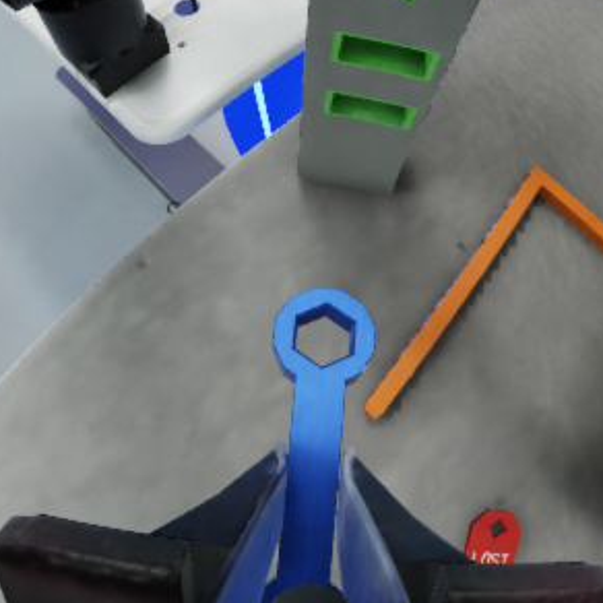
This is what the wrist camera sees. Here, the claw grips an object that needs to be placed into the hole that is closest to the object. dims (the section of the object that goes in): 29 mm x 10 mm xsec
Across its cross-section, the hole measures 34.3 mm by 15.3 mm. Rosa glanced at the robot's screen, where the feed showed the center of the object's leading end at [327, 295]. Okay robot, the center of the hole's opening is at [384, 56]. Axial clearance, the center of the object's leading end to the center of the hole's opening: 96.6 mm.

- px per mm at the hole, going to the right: 2.7
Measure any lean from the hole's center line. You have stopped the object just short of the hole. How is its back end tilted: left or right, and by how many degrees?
Right, 5°
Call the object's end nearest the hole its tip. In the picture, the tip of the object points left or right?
left
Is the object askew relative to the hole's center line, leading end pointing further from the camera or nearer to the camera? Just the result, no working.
further
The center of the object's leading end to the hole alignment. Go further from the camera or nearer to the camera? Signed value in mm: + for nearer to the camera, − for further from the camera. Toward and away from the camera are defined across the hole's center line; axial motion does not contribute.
0
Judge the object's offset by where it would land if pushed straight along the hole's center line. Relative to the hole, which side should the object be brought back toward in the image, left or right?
Right
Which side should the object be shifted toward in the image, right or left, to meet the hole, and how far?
Right, 6 mm
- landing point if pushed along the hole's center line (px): [368, 54]
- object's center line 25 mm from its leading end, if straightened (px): [313, 376]
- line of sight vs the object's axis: 66°
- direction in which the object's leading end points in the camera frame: [0.09, -0.94, 0.33]
